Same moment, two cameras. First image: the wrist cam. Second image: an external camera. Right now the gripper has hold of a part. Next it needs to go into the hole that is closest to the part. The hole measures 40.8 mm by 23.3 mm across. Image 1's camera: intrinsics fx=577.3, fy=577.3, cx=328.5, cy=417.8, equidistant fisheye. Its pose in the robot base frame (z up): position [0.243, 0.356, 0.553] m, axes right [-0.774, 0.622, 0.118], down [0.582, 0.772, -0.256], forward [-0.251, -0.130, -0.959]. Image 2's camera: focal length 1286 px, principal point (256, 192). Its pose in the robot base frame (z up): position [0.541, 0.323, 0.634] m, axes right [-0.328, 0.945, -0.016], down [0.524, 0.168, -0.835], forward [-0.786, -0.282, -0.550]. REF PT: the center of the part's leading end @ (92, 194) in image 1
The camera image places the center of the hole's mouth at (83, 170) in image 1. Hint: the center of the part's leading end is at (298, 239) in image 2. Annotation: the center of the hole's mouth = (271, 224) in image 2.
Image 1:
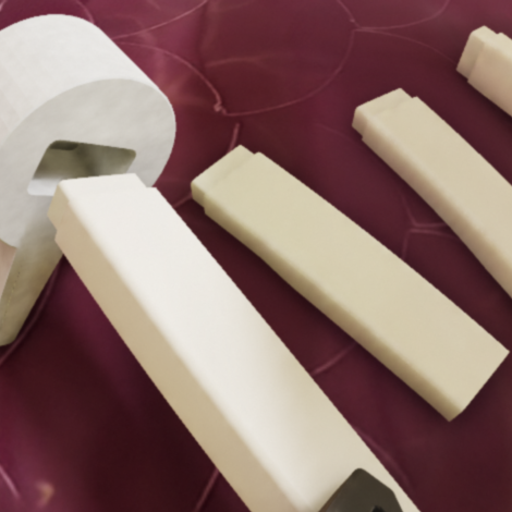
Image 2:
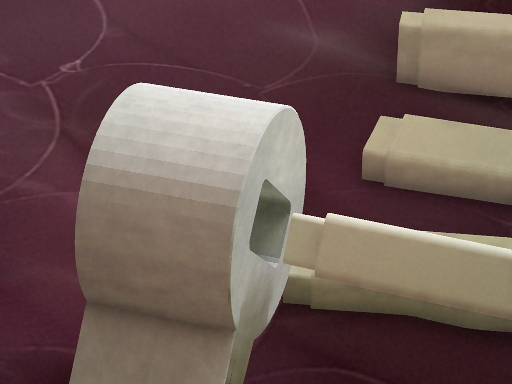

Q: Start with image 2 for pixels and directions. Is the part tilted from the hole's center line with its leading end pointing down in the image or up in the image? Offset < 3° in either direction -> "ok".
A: ok
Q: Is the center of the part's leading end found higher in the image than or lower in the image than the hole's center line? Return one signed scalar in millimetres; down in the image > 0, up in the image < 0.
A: 3
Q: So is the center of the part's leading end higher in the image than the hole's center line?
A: no
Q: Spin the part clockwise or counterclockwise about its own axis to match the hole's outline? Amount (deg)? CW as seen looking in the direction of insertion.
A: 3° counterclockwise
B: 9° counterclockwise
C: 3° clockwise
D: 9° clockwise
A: D
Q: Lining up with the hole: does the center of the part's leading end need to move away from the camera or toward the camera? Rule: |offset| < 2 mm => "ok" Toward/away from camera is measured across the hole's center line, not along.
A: ok
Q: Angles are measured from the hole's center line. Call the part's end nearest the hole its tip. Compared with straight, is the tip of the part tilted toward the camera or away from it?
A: The tip is tilted 2° toward the camera.
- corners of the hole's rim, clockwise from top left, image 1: (51, 138), (139, 150), (110, 198), (24, 194)
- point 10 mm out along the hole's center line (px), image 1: (95, 187)
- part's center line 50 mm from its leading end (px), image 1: (166, 293)
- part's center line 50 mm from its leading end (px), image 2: (451, 270)
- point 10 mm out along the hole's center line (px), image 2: (300, 230)
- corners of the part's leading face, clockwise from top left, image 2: (292, 212), (314, 216), (305, 263), (282, 263)
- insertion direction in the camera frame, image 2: [-0.94, -0.17, 0.28]
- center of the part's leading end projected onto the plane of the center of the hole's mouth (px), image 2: (269, 233)
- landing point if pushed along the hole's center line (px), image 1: (80, 177)
